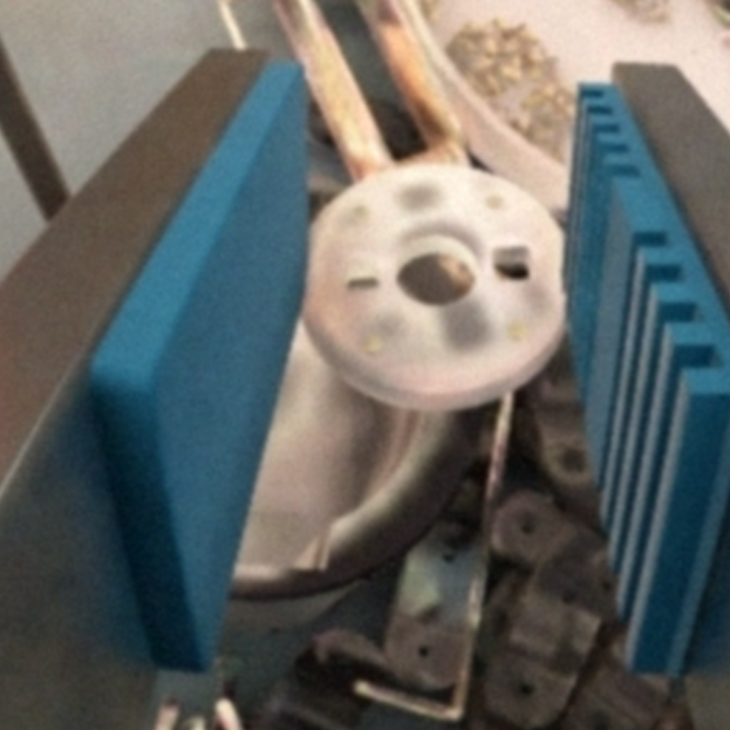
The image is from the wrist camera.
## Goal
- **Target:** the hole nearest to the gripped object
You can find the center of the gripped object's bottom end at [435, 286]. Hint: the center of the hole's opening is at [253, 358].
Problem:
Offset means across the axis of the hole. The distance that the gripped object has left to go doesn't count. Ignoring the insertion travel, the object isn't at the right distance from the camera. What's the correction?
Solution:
Bring it closer to the camera.

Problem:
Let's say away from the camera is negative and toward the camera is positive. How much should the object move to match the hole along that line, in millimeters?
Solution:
+7.5 mm

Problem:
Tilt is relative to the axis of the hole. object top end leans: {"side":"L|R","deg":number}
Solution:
{"side":"L","deg":16}

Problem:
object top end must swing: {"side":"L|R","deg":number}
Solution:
{"side":"R","deg":16}

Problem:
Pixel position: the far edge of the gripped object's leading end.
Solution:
[476, 185]

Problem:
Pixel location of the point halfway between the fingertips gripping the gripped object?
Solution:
[438, 180]

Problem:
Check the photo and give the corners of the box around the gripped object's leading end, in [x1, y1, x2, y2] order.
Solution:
[298, 179, 571, 410]

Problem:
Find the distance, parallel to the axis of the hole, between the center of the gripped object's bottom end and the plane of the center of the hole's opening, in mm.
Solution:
16.7 mm

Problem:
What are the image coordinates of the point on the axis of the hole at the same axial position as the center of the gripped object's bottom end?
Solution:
[274, 289]

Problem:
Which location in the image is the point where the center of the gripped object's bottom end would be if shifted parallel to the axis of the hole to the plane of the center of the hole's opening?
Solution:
[392, 354]
